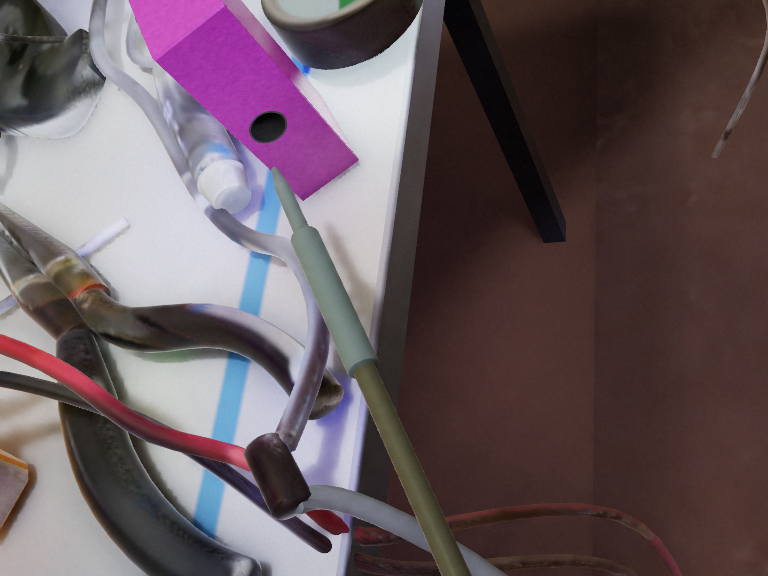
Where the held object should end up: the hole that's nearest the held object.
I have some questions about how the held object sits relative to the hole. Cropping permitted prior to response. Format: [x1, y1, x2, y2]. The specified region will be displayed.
[160, 60, 360, 260]
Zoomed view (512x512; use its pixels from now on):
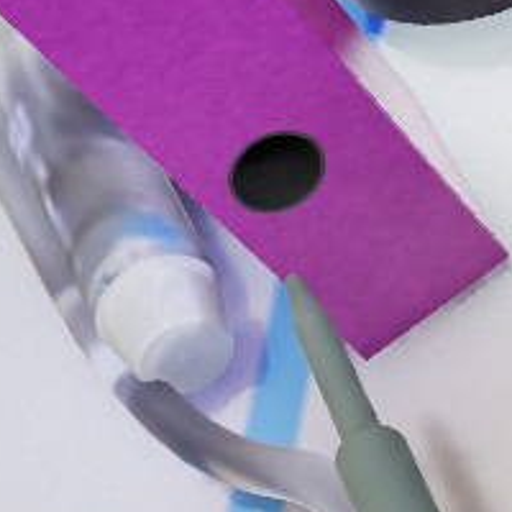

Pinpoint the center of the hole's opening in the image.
[277, 172]

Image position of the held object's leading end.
[291, 277]

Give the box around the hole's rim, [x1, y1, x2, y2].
[232, 134, 320, 209]

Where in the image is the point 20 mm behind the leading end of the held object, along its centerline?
[348, 405]

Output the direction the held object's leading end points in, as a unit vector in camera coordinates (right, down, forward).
[-0.36, -0.72, 0.59]

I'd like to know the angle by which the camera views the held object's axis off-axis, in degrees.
43°

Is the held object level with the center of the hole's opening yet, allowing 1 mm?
No

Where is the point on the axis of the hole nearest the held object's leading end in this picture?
[313, 243]

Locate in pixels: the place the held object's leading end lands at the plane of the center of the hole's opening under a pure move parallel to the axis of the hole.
[255, 205]

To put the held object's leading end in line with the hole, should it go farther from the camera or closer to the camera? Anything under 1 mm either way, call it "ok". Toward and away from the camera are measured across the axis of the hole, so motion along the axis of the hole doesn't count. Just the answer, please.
Closer

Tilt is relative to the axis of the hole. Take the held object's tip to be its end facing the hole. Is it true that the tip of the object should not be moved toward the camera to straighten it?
No

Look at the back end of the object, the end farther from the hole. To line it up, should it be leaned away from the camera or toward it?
Away

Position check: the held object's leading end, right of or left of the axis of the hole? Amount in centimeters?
Left, 0.4 cm

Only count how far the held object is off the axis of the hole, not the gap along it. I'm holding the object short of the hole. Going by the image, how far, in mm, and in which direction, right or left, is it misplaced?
4 mm, left

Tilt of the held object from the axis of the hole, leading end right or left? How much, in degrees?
Right, 1°
